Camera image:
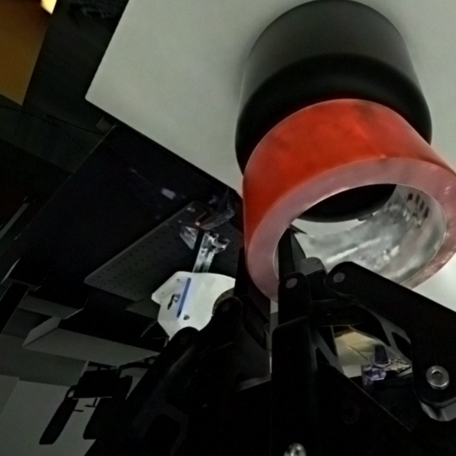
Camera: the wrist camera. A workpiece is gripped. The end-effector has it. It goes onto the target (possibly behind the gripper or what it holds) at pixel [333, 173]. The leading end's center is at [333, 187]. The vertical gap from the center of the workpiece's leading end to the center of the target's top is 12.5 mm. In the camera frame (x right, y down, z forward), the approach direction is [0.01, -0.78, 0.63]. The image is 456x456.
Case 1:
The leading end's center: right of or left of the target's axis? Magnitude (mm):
1.1 mm left
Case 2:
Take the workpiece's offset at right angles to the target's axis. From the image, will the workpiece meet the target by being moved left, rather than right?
No
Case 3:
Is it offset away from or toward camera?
Toward
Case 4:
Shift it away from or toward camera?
Away
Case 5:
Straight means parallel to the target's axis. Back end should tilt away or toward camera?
away
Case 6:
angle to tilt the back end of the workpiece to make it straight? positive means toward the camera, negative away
-6°
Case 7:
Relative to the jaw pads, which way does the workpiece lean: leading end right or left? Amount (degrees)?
1 degree right
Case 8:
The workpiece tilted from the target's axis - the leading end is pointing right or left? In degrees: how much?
11 degrees left
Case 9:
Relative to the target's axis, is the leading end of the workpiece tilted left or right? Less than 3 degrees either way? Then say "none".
Left
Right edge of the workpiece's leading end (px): [420, 167]
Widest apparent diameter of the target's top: 142 px
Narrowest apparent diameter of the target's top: 107 px
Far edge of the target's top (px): [337, 217]
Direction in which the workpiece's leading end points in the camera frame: [-0.16, -0.69, 0.71]
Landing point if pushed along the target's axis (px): [331, 171]
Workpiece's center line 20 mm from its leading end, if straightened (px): [335, 214]
